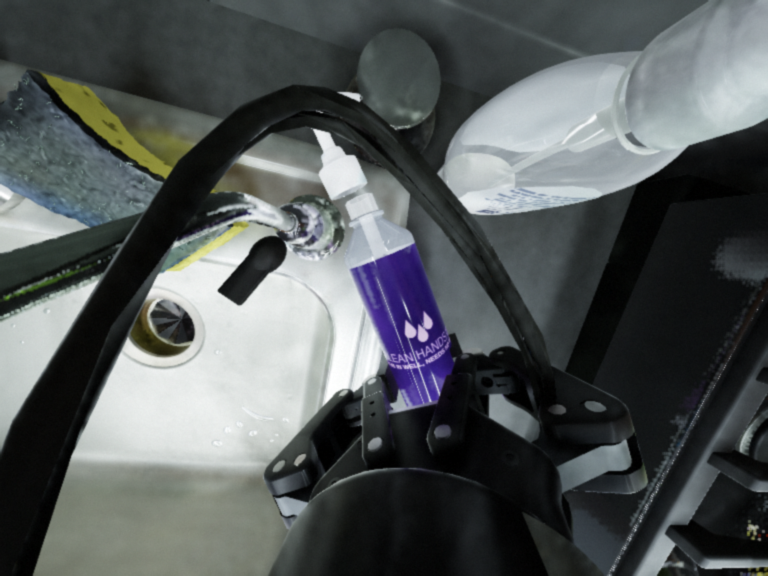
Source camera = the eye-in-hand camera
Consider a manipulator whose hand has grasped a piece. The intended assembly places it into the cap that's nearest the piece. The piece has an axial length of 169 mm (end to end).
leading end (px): [358, 199]
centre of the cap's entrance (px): [349, 191]
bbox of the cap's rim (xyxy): [334, 183, 364, 198]
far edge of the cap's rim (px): [350, 193]
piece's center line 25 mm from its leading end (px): [373, 236]
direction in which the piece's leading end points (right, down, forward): [-0.37, -0.91, -0.19]
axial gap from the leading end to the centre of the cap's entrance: 5.8 mm
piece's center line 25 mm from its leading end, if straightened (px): [375, 236]
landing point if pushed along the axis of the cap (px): [354, 190]
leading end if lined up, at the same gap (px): [353, 200]
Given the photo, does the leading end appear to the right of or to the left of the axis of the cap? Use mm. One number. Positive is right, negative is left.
3.3
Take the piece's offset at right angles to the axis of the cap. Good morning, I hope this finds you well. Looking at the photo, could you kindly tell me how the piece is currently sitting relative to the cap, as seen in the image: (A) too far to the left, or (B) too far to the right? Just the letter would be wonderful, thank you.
B
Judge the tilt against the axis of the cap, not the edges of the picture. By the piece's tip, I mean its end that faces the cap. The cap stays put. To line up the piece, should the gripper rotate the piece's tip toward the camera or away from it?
Rotate the tip 6° toward the camera.
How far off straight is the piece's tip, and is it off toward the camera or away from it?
6°, away from the camera
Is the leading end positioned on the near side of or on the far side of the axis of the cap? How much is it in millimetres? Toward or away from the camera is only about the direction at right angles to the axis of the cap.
Can't tell exactly from this view: probably between 5.0 mm to the near side and 13.0 mm to the far side. I'd look again from closer, or from another side.
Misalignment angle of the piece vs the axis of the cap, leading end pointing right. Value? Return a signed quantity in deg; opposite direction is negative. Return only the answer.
3
